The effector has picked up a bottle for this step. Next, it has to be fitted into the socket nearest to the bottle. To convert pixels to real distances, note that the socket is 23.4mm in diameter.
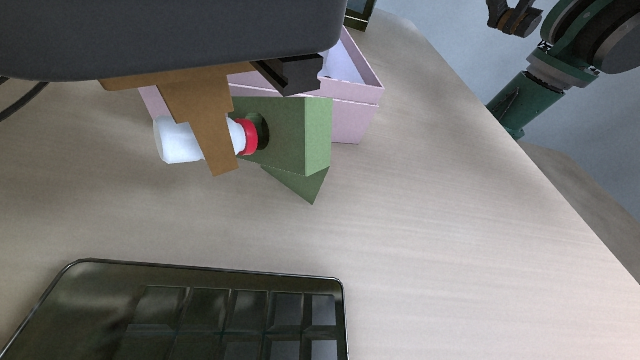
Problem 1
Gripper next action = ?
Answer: Tilt the bottle's back end 6° down in the image and 10° toward the camera, pivoting on its leading end. Shift the bottle 2.7 mm up in the image and 1.0 mm toward the camera. Then guide it straight in.
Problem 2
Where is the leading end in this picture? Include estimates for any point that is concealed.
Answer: (249, 136)
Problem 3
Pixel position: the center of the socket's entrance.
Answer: (256, 131)
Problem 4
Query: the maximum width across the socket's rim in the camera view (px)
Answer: 40 px
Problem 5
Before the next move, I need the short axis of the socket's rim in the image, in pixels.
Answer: 24 px
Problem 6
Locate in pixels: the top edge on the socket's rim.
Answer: (251, 111)
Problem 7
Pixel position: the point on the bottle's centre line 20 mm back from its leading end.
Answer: (214, 138)
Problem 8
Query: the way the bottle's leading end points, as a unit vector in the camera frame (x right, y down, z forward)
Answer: [0.70, -0.18, 0.69]
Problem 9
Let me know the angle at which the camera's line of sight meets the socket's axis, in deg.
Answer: 52°
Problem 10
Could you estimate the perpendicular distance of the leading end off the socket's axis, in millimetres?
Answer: 2.9 mm
